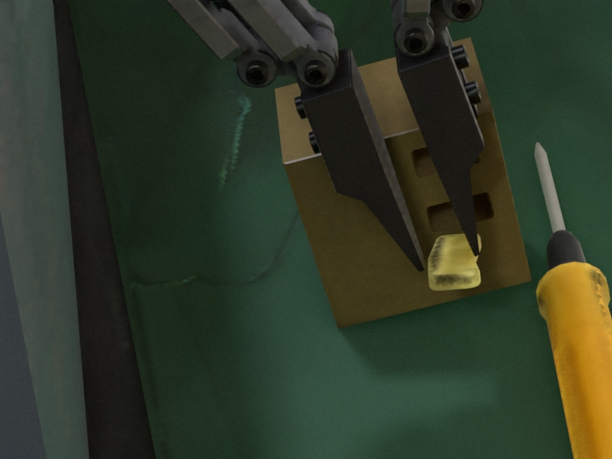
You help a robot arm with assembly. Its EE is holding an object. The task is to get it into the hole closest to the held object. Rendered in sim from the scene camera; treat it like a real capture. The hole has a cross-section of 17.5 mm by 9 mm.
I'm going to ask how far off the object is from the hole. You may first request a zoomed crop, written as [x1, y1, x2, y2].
[310, 110, 580, 380]
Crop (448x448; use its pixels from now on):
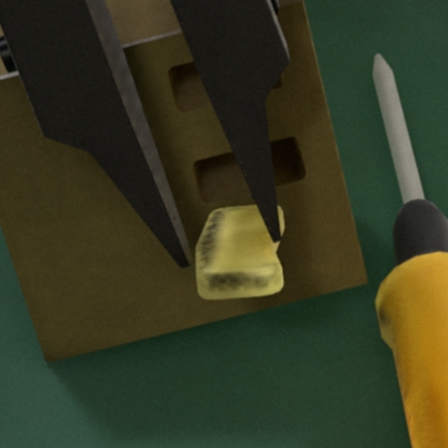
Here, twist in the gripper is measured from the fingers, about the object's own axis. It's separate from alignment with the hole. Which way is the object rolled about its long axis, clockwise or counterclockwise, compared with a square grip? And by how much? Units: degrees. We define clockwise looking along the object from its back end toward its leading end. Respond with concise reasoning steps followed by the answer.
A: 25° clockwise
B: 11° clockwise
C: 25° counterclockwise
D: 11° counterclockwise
Across its leading end, its midline runs from (213, 219) to (279, 213)
Square in the fingers, that would run from (214, 225) to (278, 207)
So it's rolled about 11° clockwise
Final answer: B
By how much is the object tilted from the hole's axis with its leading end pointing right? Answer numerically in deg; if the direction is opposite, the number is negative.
7
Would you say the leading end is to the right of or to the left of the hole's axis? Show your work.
Leading end at (246, 216), hole at (249, 170)
Gap along the axis ≈ 10.4 mm
Pushed straight in, it lands at (236, 177)
Its miss has a component of 13.9 px left
Scale that way ≈ 6.27 px/mm
Offset = 13.9 / 6.27 = 2.2 mm
Final answer: Left
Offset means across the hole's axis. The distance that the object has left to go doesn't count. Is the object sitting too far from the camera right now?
Yes
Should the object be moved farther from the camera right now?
No
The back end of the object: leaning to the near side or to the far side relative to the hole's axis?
Near side
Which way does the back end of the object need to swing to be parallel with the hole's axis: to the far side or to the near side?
Far side
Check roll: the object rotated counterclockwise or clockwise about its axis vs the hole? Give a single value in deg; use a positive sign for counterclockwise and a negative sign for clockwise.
-6
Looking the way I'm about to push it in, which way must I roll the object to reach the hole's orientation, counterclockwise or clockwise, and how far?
Counterclockwise, 6°.
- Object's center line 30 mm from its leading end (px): (234, 275)
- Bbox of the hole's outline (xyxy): [190, 134, 307, 205]
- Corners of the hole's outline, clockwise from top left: (190, 161), (297, 134), (307, 178), (202, 205)
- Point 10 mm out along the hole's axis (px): (258, 207)
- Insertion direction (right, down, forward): [-0.07, -0.59, 0.80]
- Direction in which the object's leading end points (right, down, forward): [0.15, -0.28, 0.95]
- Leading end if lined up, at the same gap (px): (259, 208)
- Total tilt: 24°
